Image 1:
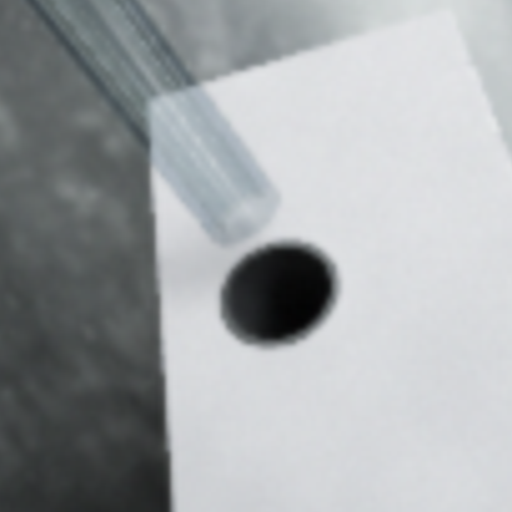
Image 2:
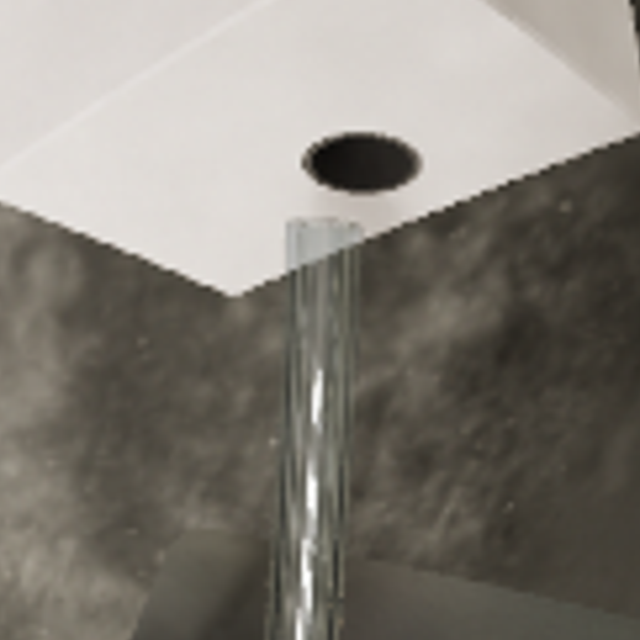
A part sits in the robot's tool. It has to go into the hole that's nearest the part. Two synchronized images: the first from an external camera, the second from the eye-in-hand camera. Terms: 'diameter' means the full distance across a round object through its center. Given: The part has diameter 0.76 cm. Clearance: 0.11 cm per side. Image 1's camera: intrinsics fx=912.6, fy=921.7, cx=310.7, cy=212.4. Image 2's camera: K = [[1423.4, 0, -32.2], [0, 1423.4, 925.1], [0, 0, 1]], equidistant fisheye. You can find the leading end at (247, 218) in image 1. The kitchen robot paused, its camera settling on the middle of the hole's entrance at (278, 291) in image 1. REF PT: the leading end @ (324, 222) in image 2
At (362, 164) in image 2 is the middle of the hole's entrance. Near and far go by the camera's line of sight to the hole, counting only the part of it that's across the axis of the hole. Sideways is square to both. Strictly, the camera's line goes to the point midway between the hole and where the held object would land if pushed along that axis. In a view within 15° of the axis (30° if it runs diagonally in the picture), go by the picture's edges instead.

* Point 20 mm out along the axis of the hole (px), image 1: (206, 149)
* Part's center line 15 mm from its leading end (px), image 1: (152, 92)
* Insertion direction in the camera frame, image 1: [0.24, 0.59, 0.77]
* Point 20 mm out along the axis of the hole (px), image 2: (368, 348)
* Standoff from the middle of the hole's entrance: 3.8 mm
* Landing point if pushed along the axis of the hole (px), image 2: (323, 190)
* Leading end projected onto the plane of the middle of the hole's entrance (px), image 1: (259, 241)

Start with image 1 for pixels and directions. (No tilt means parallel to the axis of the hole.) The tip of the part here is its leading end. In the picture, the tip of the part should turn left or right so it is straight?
left

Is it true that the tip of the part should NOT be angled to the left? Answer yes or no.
no

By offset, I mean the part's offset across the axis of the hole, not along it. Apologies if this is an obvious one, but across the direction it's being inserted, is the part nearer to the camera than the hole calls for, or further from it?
further

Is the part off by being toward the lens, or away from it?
Away from the lens, 6.3 mm.

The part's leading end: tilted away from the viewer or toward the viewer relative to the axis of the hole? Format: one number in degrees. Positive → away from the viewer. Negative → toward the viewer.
-21

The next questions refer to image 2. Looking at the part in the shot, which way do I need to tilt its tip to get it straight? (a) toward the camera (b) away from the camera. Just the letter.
b

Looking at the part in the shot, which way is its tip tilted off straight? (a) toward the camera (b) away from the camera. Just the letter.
a

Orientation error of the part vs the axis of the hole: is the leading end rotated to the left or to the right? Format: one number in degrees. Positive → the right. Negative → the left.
4

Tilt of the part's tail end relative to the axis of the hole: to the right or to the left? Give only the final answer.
Left
